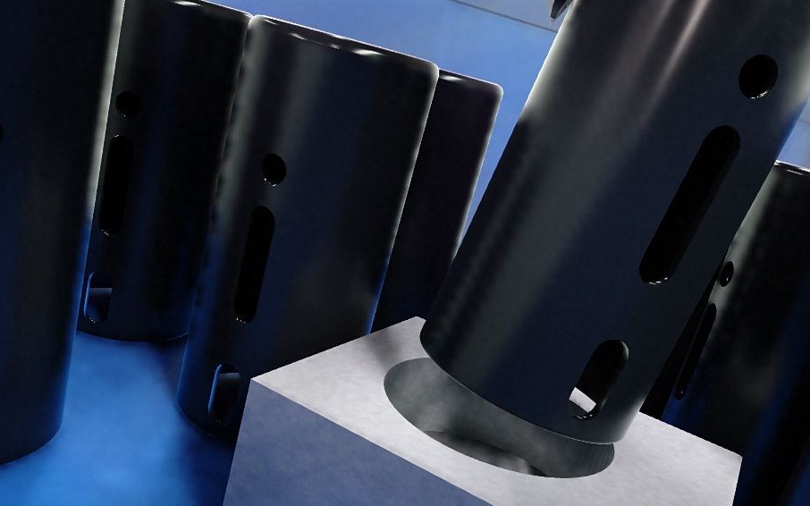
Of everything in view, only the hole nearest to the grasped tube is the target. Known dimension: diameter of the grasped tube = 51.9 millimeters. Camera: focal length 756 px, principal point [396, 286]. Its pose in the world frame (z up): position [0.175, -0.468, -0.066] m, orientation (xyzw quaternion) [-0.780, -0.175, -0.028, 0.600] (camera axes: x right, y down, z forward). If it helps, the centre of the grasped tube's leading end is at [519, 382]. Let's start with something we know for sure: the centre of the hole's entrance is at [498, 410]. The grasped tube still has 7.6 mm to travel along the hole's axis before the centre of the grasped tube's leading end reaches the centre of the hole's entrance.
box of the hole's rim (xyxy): [383, 357, 614, 478]
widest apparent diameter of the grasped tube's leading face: 228 px
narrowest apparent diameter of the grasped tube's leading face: 61 px
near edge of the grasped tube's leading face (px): [510, 416]
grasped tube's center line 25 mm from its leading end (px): [567, 287]
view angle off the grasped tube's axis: 74°
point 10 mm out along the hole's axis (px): [510, 371]
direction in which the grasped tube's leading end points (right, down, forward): [-0.40, 0.89, 0.22]
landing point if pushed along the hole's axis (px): [510, 410]
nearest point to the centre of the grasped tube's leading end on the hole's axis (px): [507, 381]
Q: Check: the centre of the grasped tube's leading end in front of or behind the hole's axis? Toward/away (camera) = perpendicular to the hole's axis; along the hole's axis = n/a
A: behind
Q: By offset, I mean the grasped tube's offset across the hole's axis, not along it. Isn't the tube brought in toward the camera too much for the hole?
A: No
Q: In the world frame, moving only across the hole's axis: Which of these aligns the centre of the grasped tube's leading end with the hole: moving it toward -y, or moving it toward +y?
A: -y
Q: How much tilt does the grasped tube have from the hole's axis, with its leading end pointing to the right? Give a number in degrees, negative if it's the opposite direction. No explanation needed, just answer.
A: -8
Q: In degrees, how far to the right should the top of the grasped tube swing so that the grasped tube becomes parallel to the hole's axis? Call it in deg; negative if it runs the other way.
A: -8
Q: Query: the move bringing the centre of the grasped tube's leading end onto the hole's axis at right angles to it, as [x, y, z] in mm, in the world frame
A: [-2.7, -1.9, 0.0]
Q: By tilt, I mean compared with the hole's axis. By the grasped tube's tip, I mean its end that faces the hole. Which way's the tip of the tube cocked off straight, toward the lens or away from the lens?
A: Toward
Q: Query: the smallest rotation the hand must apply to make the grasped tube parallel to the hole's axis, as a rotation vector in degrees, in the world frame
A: [4, -8, 0]
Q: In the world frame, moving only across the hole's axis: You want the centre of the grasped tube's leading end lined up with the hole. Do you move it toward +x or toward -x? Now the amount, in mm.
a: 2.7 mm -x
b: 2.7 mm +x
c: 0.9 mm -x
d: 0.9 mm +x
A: a
